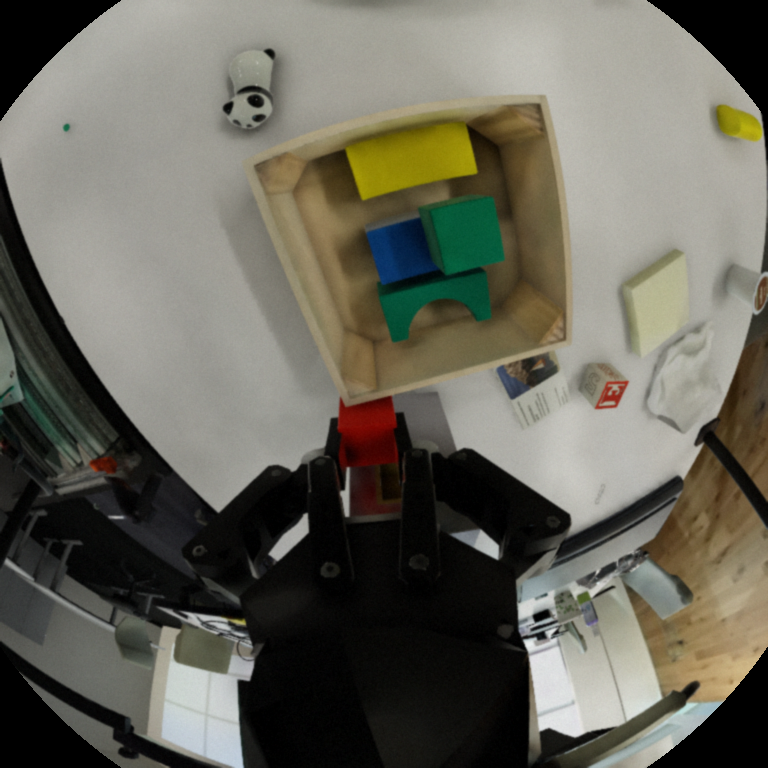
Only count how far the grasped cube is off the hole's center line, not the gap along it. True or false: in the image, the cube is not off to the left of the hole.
False
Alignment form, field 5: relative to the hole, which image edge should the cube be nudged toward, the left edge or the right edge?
Right edge
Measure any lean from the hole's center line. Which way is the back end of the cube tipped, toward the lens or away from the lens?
Away from the lens
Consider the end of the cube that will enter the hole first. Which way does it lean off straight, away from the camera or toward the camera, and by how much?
Toward the camera, 5°
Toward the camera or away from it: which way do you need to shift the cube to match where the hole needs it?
Toward
